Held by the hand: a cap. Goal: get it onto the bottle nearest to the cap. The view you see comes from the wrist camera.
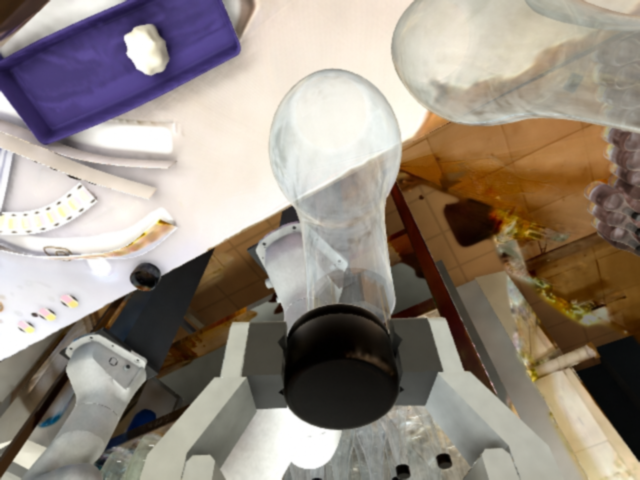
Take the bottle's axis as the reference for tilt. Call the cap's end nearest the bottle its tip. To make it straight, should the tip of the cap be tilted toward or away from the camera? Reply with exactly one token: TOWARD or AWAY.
TOWARD

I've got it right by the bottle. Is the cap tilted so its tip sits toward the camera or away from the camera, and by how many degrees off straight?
Tip away from the camera, 3°
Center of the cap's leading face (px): (337, 344)
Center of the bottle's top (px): (353, 331)
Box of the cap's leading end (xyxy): [286, 303, 389, 380]
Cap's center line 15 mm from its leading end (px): (341, 386)
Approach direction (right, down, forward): [0.00, -0.52, 0.85]
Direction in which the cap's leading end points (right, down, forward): [-0.01, -0.47, 0.88]
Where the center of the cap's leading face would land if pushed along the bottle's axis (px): (337, 332)
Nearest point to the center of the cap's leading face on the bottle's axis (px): (355, 343)
